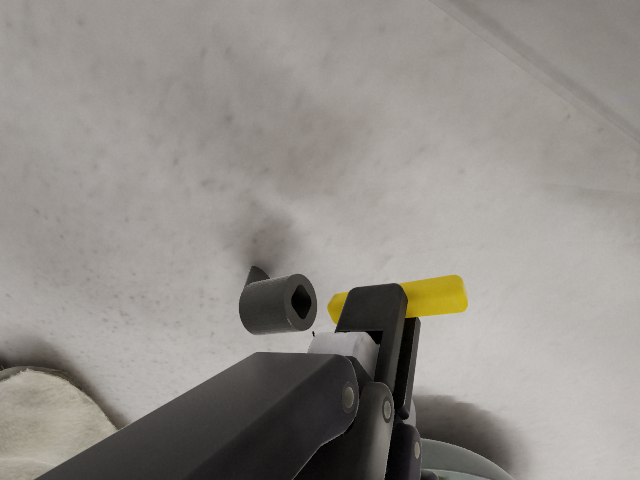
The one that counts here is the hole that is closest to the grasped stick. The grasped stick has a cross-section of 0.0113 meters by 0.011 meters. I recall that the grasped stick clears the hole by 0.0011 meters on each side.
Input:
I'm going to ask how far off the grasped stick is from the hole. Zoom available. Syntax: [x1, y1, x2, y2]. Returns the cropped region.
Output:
[260, 220, 440, 400]
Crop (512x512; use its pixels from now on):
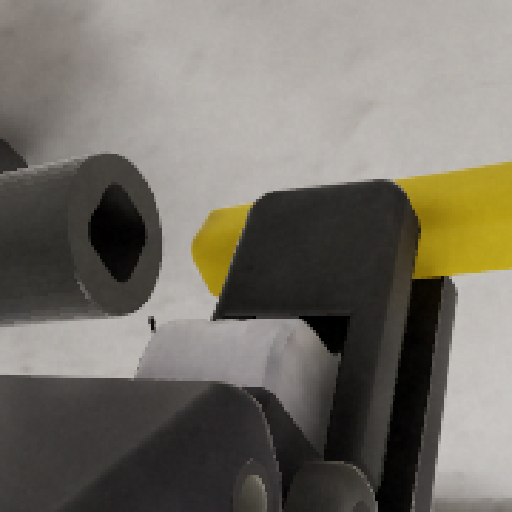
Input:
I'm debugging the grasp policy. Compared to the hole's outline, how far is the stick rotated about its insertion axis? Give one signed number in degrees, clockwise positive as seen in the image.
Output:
8°
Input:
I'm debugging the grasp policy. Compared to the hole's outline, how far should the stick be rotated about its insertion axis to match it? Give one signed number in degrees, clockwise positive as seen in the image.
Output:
-8°
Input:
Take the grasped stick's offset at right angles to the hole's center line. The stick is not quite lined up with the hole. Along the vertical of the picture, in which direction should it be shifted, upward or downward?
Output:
Upward
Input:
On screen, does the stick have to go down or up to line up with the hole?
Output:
Up
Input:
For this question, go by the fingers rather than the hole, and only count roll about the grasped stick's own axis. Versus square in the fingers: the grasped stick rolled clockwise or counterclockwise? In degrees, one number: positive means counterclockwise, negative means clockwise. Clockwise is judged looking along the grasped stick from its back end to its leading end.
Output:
-13
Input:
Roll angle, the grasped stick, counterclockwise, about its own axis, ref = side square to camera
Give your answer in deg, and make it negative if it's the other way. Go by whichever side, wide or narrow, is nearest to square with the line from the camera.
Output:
34
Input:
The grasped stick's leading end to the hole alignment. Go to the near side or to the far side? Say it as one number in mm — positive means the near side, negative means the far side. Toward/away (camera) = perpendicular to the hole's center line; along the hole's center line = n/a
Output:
-2.2
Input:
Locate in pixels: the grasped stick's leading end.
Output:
(206,254)
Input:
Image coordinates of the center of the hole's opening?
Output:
(118,232)
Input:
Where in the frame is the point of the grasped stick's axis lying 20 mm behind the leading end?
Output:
(331,238)
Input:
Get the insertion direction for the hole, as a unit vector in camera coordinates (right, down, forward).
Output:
[-0.84, 0.22, 0.50]
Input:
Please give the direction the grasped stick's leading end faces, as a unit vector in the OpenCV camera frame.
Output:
[-0.84, 0.22, 0.49]
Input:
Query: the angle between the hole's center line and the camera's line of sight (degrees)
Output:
55°
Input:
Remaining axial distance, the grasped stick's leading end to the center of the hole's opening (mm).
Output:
16.9 mm
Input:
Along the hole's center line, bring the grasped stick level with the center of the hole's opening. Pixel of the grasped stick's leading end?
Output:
(114,266)
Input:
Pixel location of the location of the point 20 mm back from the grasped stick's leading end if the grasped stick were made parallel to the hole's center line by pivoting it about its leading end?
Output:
(330,238)
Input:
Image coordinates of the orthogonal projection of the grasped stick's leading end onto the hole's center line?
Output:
(208,218)
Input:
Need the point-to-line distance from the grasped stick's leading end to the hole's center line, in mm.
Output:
5.7 mm
